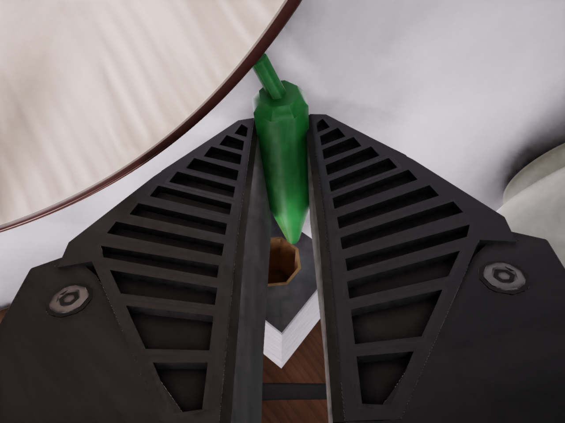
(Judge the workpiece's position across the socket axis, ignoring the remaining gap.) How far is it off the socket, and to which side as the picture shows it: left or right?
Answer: 5 mm to the right
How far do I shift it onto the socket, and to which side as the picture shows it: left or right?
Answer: 5 mm to the left
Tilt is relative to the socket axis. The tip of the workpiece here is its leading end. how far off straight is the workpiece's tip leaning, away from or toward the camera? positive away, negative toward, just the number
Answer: -6°
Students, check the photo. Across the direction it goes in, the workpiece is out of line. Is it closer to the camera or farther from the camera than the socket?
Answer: Farther
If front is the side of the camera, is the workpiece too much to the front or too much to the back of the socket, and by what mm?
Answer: Too much to the back, 4 mm.
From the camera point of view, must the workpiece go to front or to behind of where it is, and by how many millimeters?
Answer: To front, 4 mm
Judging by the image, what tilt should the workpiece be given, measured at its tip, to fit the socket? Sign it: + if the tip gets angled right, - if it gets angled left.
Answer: -5°
